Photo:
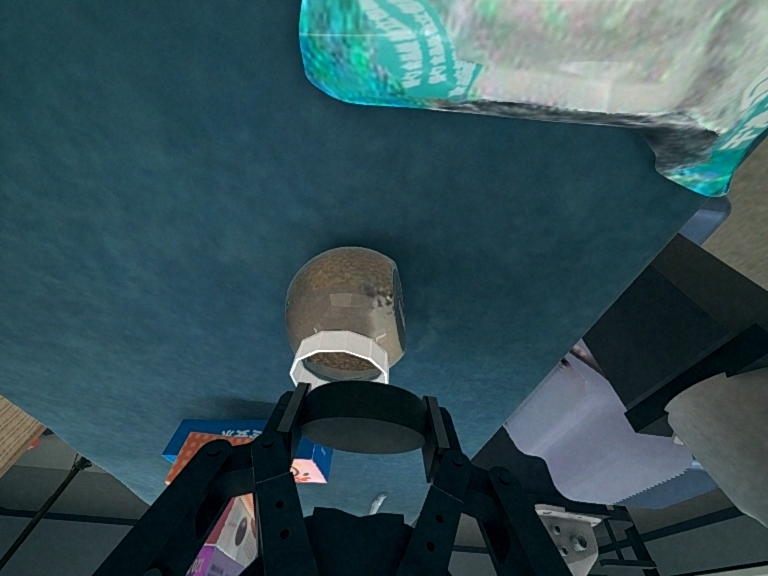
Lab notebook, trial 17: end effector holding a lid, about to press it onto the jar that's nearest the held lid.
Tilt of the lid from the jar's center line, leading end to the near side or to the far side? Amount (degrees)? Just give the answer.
Near side, 8°

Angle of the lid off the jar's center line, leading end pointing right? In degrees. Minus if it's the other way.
0

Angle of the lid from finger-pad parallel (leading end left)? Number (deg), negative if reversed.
0
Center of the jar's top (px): [339, 380]
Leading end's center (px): [366, 405]
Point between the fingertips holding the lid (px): [366, 403]
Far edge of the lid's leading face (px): [361, 423]
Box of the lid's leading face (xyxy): [307, 379, 424, 424]
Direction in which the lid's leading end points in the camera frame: [0.06, -0.74, 0.67]
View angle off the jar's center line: 59°
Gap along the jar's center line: 13.9 mm
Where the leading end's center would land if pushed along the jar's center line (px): [368, 383]
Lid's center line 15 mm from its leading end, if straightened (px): [363, 433]
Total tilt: 8°
